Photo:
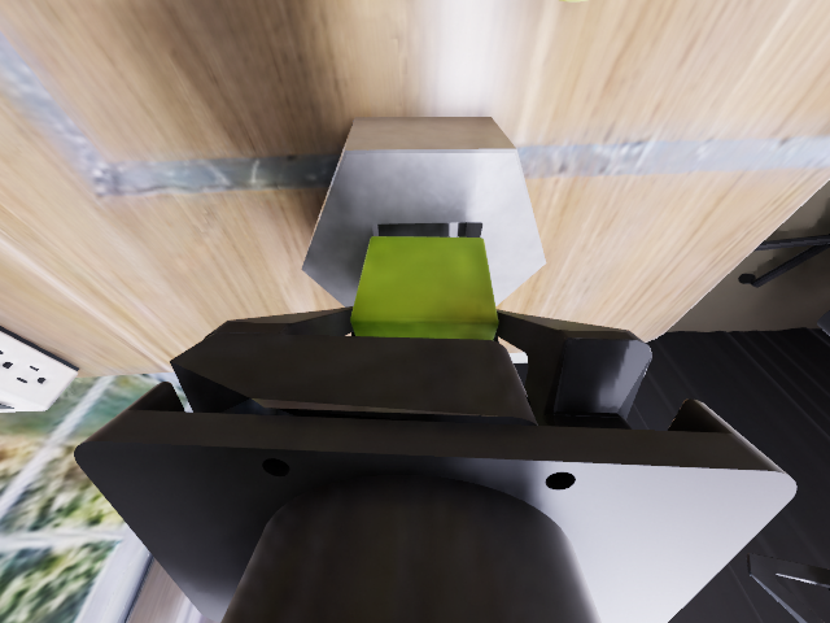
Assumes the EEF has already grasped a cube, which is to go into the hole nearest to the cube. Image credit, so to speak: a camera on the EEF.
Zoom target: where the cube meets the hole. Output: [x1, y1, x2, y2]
[330, 170, 550, 390]
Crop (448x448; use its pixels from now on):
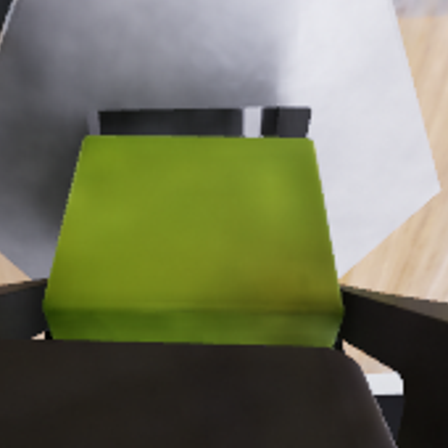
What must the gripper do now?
Tilt the cube's tail end 6.1° right, pivoting on its leading end. Shift the cube 0.0006 m right. Then slide it straight in.
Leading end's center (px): [196, 218]
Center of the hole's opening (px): [196, 197]
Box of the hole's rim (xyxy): [86, 106, 313, 269]
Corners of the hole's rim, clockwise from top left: [86, 110], [313, 106], [279, 263], [105, 269]
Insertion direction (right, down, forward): [-0.05, -0.75, 0.66]
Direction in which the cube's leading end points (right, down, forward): [0.05, -0.77, 0.63]
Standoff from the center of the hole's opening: 0.0087 m
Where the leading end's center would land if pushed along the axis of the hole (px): [194, 198]
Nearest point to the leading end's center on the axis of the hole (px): [198, 217]
